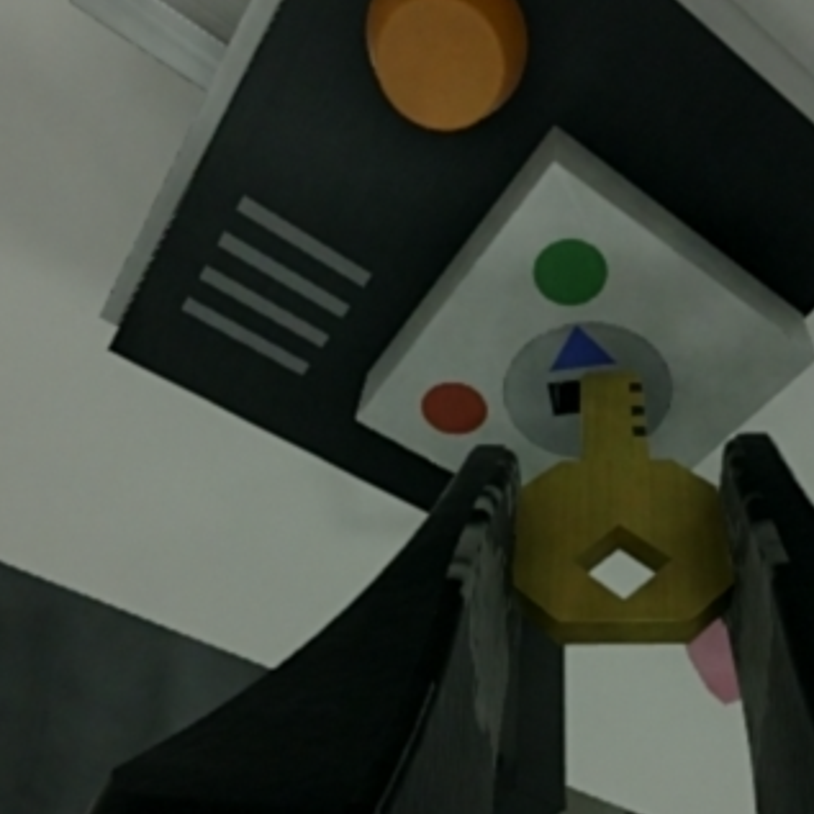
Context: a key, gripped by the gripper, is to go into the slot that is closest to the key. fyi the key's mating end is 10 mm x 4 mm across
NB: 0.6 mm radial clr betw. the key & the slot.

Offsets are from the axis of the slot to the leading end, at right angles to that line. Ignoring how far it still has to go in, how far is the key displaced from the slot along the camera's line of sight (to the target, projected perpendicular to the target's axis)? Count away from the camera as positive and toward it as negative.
-7.9 mm
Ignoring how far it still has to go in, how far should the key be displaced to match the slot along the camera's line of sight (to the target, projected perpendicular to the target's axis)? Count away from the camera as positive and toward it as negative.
+7.9 mm
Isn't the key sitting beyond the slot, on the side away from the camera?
No
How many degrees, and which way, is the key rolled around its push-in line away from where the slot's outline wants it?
7° clockwise.
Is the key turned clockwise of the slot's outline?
Yes.
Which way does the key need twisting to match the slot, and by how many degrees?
Counterclockwise, 7°
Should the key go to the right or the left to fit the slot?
It should go to the left.
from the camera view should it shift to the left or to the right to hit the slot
to the left
